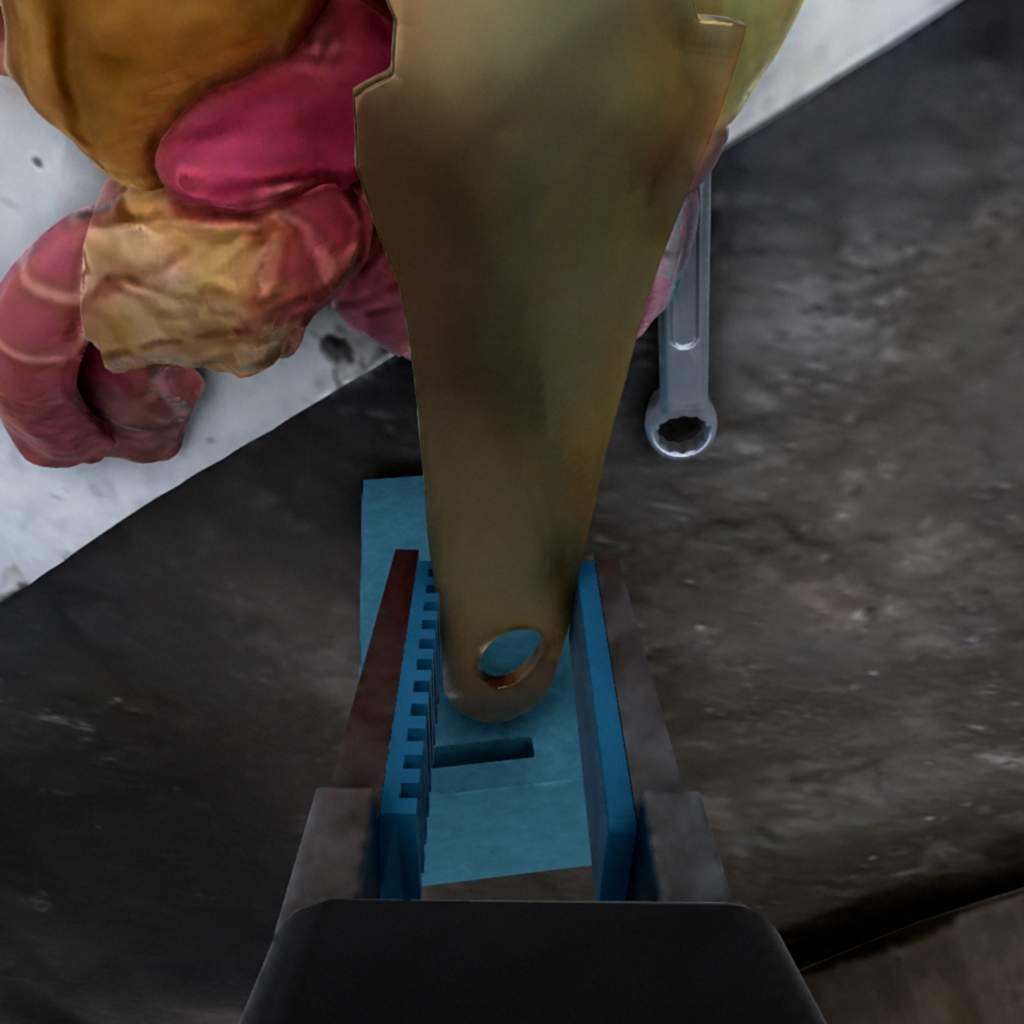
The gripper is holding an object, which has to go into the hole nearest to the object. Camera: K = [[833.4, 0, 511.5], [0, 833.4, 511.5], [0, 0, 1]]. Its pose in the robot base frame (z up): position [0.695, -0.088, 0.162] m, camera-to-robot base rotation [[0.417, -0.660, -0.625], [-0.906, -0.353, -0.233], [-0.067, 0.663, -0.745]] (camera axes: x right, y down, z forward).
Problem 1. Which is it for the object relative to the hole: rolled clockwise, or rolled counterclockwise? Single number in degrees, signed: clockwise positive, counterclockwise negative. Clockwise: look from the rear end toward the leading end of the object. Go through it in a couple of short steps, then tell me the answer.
Across its leading end, its midline runs from (475, 719) to (518, 714)
Matched to the hole, that would run from (475, 718) to (518, 715)
So it's rolled about 1° counterclockwise
So: -1
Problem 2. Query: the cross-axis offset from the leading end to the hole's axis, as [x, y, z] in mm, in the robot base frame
[-1.4, 3.0, 2.5]
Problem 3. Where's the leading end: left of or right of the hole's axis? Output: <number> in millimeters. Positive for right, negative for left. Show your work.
Leading end at (496, 716), hole at (477, 752)
Gap along the axis ≈ 7.7 mm
Pushed straight in, it lands at (497, 741)
Its miss has a component of 19.6 px right
Scale that way ≈ 5.57 px/mm
Offset = 19.6 / 5.57 = 3.5 mm
So: 3.5
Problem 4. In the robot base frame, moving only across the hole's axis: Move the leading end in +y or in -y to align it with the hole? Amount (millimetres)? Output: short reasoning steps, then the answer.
Move right ≈ -3.5 mm, along [0.41, -0.90, -0.11]
Move away from the camera ≈ -2.1 mm, along [-0.05, 0.10, -0.99]
y: -3.5 × -0.9 + -2.1 × 0.1 = 2.9 mm
So: +y, 2.9 mm
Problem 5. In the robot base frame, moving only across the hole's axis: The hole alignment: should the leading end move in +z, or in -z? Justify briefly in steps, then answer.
Move right ≈ -3.5 mm, along [0.41, -0.90, -0.11]
Move away from the camera ≈ -2.1 mm, along [-0.05, 0.10, -0.99]
z: -3.5 × -0.11 + -2.1 × -0.99 = 2.5 mm
So: +z
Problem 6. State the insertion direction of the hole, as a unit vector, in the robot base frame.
[-0.91, -0.42, 0.00]
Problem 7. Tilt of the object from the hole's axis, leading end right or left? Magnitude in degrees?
left, 2°
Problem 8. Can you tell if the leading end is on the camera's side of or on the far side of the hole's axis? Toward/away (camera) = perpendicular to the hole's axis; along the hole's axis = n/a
far side
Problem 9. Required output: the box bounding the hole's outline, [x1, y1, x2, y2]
[421, 736, 534, 769]
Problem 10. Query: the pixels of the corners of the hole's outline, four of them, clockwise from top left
(421, 748), (531, 736), (534, 757), (422, 769)
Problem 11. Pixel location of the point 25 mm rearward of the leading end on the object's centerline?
(500, 622)
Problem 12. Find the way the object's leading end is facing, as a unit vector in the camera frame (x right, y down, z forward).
[-0.04, 0.74, 0.67]
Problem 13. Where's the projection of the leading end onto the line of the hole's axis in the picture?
(476, 727)
